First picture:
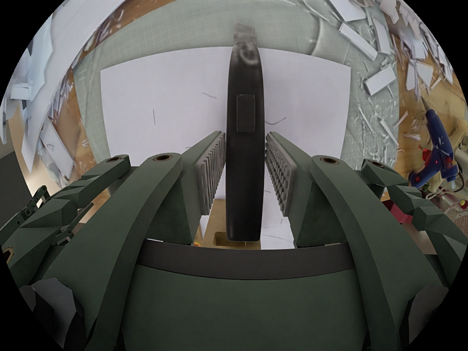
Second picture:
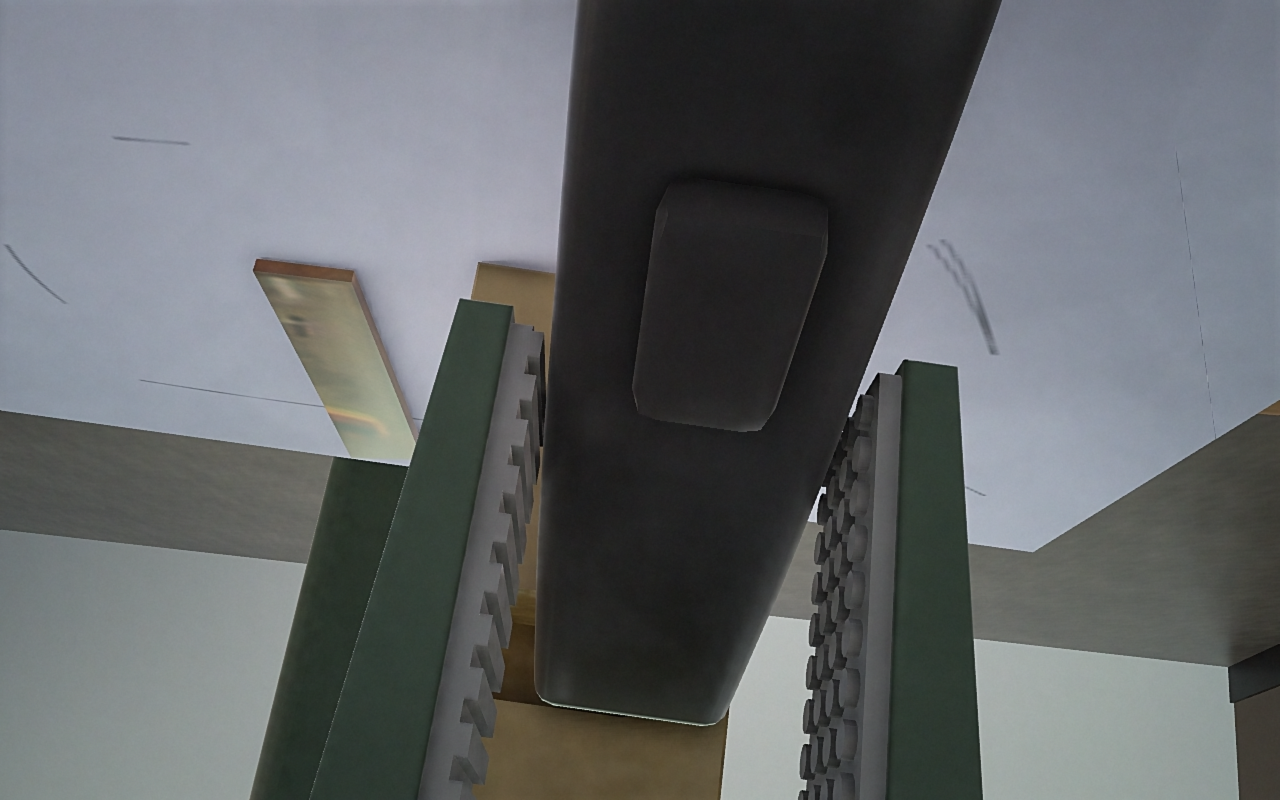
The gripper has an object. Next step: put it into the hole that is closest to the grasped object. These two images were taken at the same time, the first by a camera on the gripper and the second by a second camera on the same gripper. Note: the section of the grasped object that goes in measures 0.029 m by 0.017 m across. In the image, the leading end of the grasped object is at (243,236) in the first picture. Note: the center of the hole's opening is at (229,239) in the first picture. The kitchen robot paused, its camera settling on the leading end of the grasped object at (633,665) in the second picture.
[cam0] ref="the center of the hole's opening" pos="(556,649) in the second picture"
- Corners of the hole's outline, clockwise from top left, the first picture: (215,231), (246,233), (245,247), (212,245)
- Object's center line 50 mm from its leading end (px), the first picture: (244,182)
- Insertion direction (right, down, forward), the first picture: [-0.01, 0.90, 0.44]
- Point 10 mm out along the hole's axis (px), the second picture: (556,638)
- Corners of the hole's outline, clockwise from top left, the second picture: (473,581), (656,607), (642,720), (452,693)
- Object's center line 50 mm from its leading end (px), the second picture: (666,512)
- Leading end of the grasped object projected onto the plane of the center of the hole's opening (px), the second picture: (631,670)
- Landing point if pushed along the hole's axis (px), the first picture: (243,241)
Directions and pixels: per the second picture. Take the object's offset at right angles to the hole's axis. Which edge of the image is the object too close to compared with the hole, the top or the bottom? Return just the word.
bottom
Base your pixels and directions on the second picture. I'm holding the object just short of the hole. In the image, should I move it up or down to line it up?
up
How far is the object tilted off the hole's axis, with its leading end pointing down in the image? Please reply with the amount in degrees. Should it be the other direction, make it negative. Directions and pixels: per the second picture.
12.0
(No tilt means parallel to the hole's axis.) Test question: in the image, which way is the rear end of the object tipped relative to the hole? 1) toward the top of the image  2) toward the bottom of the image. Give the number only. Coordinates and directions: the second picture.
1
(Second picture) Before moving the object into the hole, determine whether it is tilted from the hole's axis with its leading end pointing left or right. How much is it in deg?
Left, 0.6°
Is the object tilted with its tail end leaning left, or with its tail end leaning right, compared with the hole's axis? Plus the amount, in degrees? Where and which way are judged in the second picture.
Right, 0.6°
